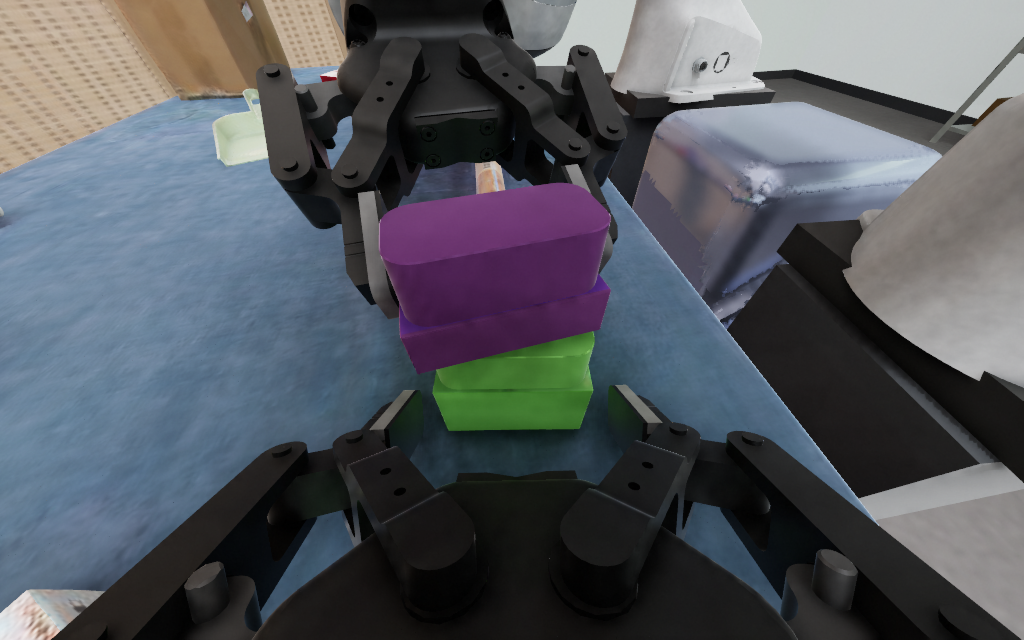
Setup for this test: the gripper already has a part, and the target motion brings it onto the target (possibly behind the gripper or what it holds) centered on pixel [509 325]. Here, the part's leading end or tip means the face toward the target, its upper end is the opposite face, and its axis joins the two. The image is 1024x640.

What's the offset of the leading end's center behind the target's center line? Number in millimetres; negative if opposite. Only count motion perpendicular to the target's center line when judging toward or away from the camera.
1.0
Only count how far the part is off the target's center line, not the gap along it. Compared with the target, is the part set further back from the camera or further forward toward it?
Further back
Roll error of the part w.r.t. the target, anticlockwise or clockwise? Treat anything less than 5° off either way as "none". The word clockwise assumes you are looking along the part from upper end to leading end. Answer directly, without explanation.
Anticlockwise
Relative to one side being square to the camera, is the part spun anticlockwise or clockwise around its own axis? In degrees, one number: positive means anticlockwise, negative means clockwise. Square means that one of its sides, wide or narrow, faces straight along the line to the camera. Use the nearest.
12
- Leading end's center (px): (502, 319)
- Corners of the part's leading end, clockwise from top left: (411, 307), (566, 276), (601, 331), (417, 375)
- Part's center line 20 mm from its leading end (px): (499, 276)
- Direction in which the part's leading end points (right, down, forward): [0.02, 0.68, 0.73]
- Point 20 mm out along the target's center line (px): (508, 285)
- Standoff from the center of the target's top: 2.8 mm
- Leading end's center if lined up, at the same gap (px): (509, 320)
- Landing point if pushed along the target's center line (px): (502, 323)
